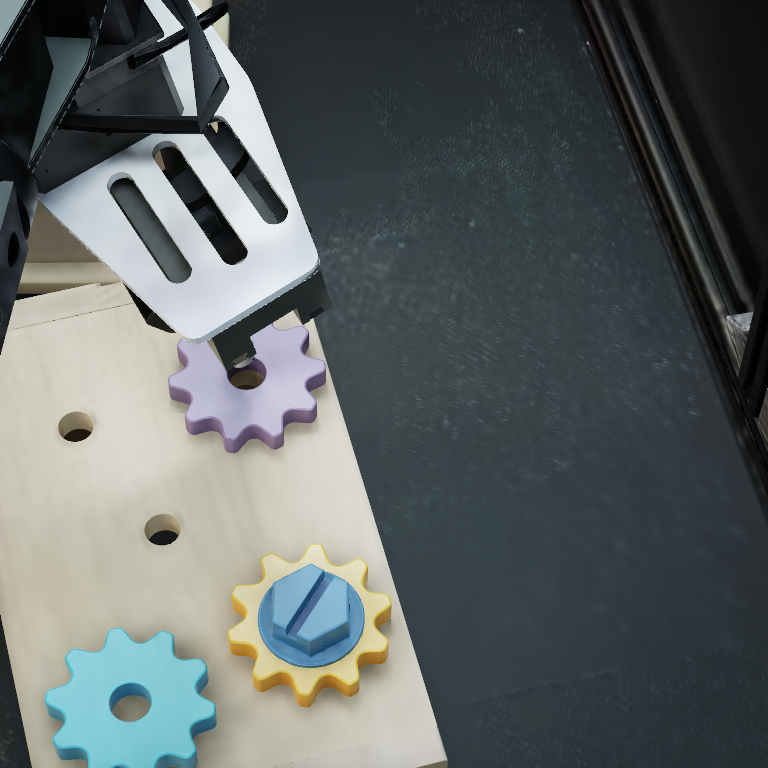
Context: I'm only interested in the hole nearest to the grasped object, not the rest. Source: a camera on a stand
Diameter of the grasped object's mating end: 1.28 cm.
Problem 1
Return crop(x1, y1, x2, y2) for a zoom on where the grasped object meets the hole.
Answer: crop(190, 330, 290, 430)
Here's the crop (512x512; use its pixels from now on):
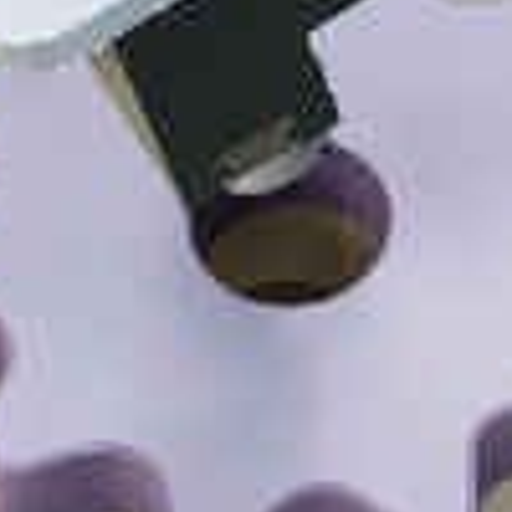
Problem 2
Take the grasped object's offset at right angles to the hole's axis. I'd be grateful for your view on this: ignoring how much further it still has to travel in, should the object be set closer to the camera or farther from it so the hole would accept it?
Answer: closer
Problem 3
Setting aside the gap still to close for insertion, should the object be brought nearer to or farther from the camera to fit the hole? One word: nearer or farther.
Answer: nearer
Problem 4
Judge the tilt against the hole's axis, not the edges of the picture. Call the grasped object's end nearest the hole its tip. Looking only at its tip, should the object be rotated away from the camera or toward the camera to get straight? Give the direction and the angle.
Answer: Toward the camera, 5°
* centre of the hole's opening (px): (290, 219)
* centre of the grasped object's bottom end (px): (254, 116)
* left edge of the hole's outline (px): (190, 228)
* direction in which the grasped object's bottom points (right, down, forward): [0.12, 0.44, 0.89]
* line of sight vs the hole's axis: 32 degrees
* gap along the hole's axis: 7.2 mm
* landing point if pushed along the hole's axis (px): (259, 175)
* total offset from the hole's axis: 4.1 mm
